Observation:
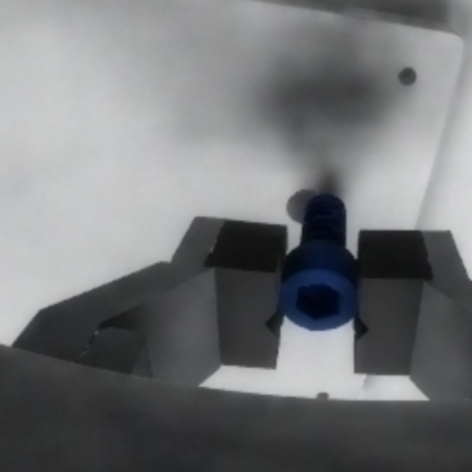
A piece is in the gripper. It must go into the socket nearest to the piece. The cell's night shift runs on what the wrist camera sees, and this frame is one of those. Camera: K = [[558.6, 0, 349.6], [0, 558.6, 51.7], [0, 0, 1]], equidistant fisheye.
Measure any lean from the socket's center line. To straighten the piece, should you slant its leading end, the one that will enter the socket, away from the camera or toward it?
toward
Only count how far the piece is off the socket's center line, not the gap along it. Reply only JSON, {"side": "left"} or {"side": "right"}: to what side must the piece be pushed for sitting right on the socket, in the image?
{"side": "left"}
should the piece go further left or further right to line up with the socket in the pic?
further left
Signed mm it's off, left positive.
-3 mm
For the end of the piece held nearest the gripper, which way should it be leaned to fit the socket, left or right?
right
